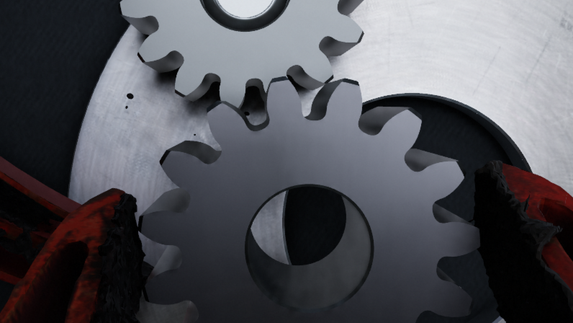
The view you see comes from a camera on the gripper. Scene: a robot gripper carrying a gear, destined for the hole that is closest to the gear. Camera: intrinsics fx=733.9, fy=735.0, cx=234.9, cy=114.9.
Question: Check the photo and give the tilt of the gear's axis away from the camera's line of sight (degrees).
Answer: 9 degrees

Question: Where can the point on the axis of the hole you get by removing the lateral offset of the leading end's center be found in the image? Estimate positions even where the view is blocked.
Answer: x=457, y=249

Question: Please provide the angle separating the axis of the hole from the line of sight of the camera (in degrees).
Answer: 15 degrees

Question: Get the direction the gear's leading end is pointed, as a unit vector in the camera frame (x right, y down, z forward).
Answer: [0.03, -0.02, 1.00]

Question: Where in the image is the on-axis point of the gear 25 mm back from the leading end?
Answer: x=309, y=248

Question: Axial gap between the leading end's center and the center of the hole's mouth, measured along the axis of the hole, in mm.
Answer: Hard to tell from nearly end-on: probably 19 to 35 mm. A look from the side would help.

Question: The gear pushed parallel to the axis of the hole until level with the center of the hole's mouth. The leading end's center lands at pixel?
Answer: x=286, y=196

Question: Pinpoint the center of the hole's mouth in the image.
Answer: x=412, y=222

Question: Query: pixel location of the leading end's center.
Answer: x=297, y=216

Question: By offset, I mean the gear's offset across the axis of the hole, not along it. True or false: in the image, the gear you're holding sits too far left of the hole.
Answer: True

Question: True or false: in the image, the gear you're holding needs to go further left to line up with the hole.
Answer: False

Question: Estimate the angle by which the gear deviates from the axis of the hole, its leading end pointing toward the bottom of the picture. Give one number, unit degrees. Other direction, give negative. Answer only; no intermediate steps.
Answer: -1

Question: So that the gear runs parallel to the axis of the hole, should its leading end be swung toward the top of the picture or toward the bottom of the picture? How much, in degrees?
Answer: down, 1 degree

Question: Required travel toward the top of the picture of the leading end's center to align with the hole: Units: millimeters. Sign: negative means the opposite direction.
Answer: -5.1

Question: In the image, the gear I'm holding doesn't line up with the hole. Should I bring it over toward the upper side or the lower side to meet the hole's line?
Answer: lower

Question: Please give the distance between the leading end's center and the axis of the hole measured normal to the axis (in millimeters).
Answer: 25.4 mm
